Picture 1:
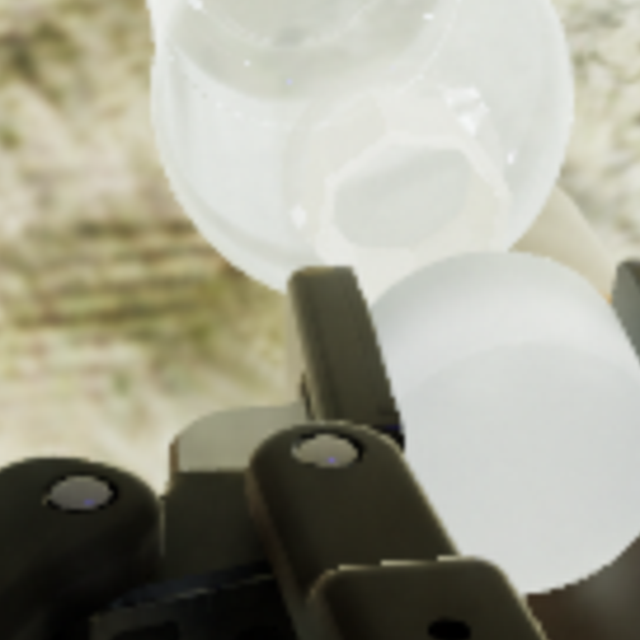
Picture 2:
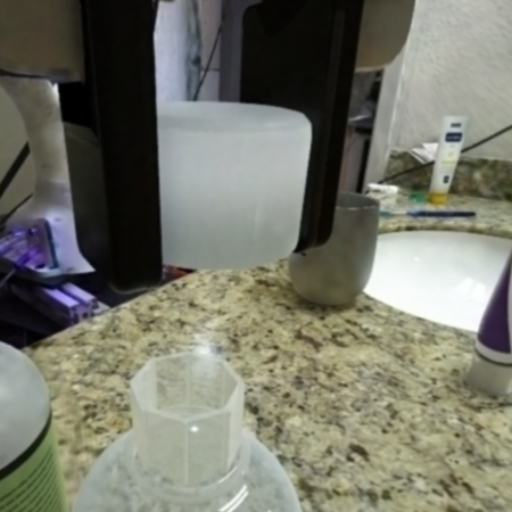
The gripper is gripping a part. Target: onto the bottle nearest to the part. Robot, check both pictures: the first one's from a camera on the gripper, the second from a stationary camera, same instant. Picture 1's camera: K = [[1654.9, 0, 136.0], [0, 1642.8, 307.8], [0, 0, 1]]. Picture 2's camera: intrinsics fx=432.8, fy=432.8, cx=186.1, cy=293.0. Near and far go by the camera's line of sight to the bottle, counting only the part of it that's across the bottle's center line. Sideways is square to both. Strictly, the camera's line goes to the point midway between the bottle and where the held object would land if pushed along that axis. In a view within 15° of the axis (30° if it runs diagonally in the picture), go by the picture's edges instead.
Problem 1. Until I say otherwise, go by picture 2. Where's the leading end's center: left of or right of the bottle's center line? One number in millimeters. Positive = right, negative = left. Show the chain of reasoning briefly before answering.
Leading end at x=208, y=233, bottle at x=187, y=382
Gap along the axis ≈ 32.7 mm
Pushed straight on, it lands at x=204, y=391
Its miss has a component of 17.4 px right
Scale that way ≈ 4.94 px/mm
Offset = 17.4 / 4.94 = 3.5 mm
Answer: 3.5

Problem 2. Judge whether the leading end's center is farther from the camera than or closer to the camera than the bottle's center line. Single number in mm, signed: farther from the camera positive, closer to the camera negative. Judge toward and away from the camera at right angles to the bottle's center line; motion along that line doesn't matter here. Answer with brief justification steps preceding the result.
Picture 2: leading end at x=208, y=233, bottle at x=187, y=382
Picture 1: leading end at x=481, y=377, bottle at x=413, y=223
Let g be the gap along the axis, d the offset away from picture 2's camera, and s the offset to the right in picture 2
s ≈ 3.5 mm
In picture 2 it looks 24.3 mm out along the axis: 0.8 g + 0.6 d - 0.01 s = 24.3
In picture 1 it looks 17.0 mm out along the axis: 0.4 g - 0.55 d + 0.74 s = 17.0
Solving: g = 32.4 mm, d = -2.6 mm
Answer: -2.6

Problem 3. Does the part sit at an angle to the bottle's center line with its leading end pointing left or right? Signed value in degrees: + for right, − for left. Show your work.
Leading end at x=208, y=233
10 mm back along its center line: x=211, y=173
If it were straight, that would be at x=210, y=172
The difference has a component of 1.4 px right
At about 6.4 px/mm, that's 1.4 / 6.4 = 0.2 mm
Its rear end leans asin(0.2 / 10) = 1° that way, so its leading end points left
Answer: -1

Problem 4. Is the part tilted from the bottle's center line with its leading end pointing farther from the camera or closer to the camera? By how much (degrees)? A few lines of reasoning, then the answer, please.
If it were straight, the part would be seen about 72° from end-on
It's seen about 69° from end-on
Its rear end leans 72 - 69 = 3° closer to the camera, so its leading end points farther from the camera
Answer: 3 degrees farther
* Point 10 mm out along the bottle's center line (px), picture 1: x=428, y=255
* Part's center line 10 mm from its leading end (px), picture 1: x=500, y=429
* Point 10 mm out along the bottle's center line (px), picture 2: x=187, y=341
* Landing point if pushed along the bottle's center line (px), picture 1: x=427, y=255

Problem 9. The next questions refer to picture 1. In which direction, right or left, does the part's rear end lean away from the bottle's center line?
Left

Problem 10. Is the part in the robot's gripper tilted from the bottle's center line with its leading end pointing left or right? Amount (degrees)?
2 degrees right
